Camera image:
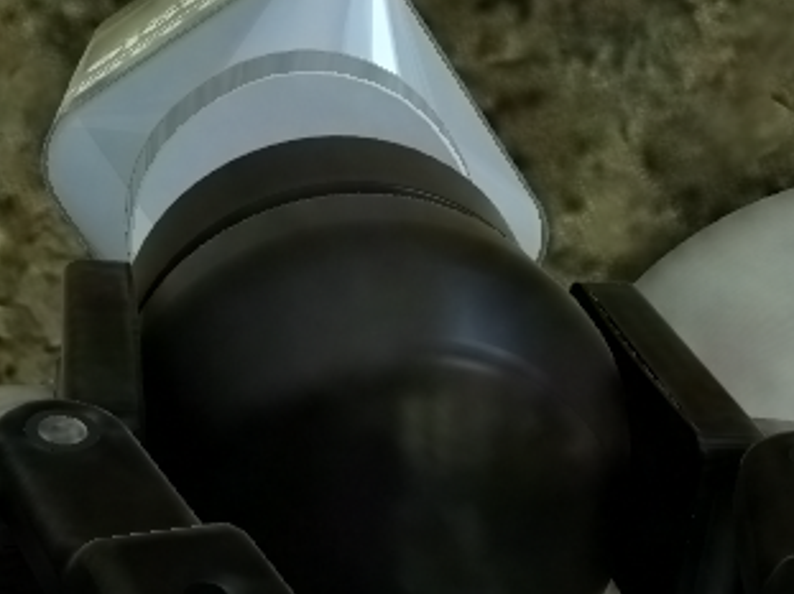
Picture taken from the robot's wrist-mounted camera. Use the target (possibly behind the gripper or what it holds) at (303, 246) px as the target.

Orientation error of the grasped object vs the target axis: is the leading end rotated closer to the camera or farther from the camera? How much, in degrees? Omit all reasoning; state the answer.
14° closer
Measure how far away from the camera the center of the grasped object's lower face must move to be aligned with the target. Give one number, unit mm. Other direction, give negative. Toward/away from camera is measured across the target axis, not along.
-7
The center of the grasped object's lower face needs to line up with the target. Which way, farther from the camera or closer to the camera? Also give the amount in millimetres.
7 mm closer
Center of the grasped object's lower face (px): (321, 319)
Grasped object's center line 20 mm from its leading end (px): (349, 416)
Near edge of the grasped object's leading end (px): (268, 142)
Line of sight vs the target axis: 16°
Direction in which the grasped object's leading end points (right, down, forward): [0.02, -0.45, 0.89]
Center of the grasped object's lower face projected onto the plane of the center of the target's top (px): (317, 303)
